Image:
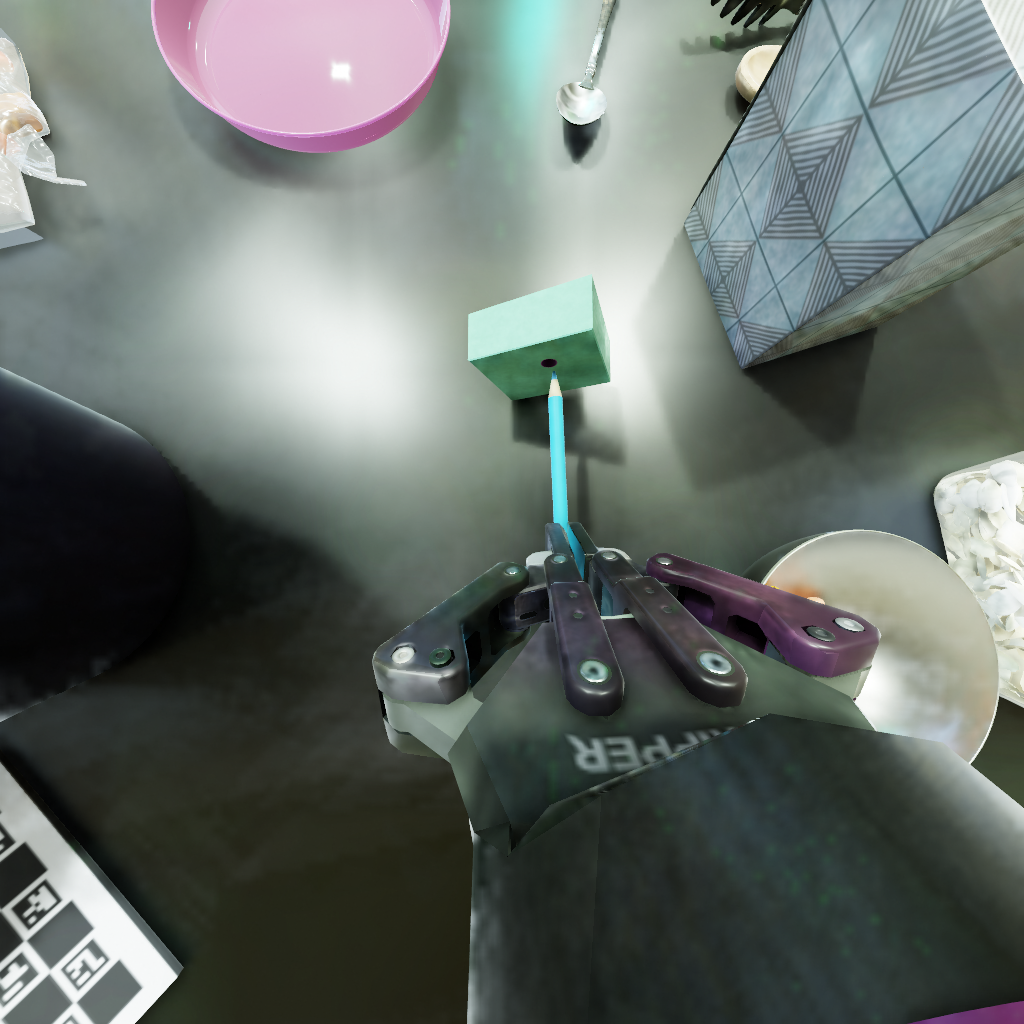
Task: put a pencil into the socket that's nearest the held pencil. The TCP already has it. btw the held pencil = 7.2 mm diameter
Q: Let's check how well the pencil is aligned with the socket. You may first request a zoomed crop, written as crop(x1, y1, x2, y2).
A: crop(490, 330, 590, 430)
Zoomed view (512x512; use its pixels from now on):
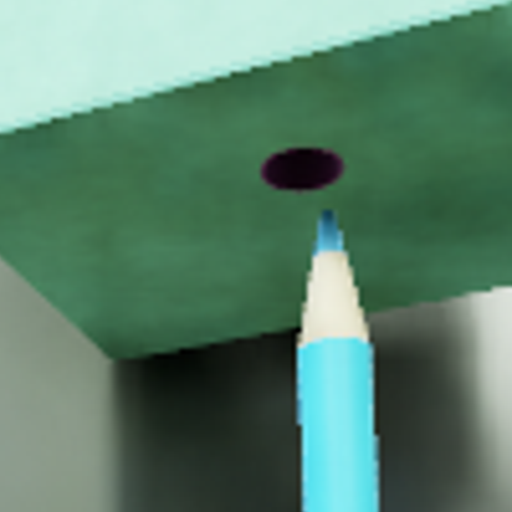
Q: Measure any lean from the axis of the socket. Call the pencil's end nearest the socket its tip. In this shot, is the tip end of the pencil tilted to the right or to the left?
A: It's tilted to the left.
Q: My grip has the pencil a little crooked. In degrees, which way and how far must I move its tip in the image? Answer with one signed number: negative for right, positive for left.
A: -2°
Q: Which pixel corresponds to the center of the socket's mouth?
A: [302, 169]
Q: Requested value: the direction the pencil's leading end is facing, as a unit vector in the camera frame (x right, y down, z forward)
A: [-0.04, -1.00, 0.02]
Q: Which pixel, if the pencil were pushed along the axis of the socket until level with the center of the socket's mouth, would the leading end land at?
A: [327, 168]
